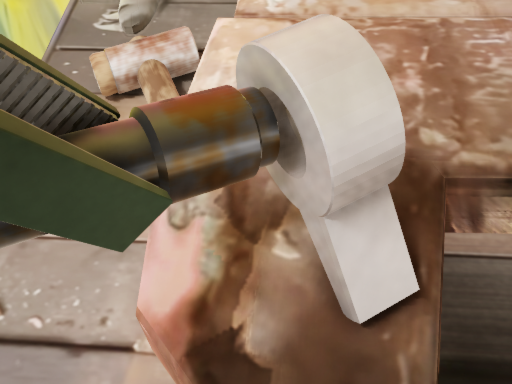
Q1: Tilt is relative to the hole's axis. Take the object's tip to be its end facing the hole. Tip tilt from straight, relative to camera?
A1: 9° away from the camera.

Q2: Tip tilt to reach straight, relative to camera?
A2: 9° toward the camera.

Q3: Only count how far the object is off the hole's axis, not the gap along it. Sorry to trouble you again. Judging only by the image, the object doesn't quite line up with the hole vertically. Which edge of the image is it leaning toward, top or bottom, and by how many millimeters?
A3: Top, 5.2 mm

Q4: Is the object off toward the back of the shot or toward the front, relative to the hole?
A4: Toward the back

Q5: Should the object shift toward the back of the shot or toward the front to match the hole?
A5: Toward the front

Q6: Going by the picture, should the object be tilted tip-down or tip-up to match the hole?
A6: tip-up

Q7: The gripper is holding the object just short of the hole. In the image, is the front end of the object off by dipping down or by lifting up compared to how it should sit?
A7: down
